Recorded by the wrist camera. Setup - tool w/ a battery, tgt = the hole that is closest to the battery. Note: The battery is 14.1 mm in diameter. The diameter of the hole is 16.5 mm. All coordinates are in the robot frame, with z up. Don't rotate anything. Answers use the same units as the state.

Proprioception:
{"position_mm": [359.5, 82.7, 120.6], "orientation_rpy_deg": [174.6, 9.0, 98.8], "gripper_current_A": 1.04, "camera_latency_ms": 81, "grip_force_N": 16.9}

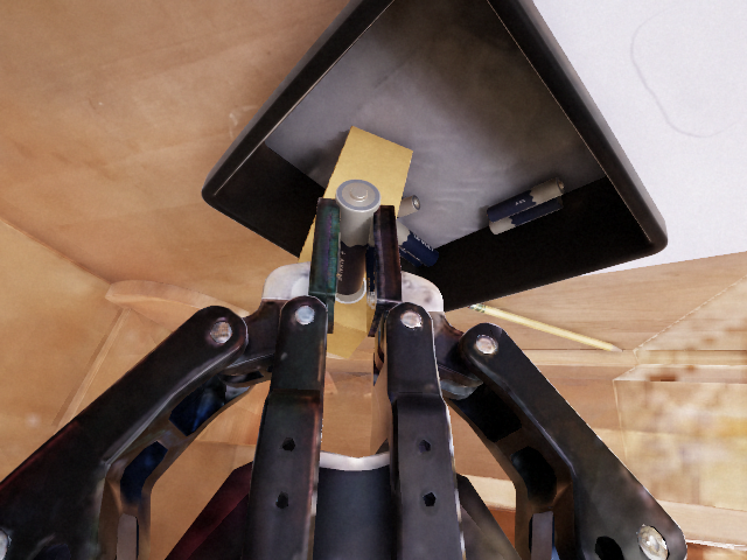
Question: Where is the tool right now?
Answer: [359.5, 82.7, 120.6]
